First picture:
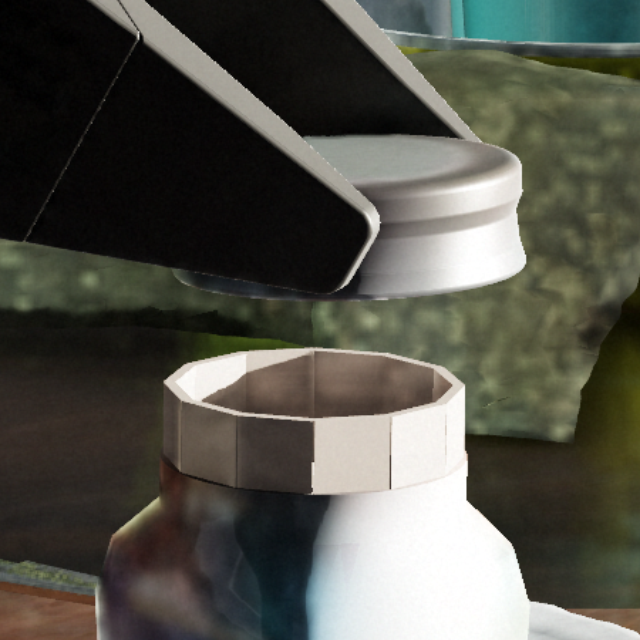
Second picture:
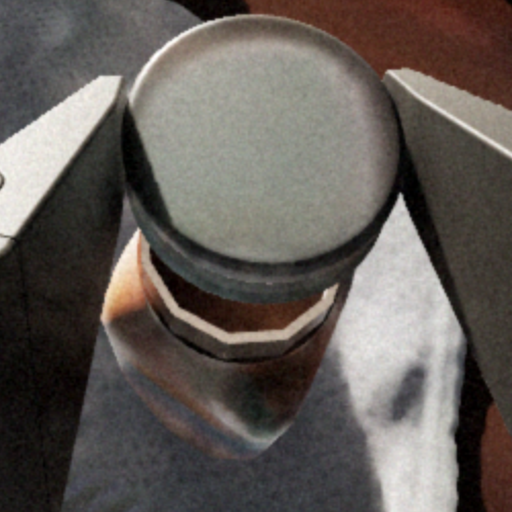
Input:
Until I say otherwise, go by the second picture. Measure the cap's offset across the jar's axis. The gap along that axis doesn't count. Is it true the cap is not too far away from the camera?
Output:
No

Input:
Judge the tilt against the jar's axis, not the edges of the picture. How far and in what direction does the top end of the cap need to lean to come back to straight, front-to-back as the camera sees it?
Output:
3° away from the camera

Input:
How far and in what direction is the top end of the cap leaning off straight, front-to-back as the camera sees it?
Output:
3° toward the camera
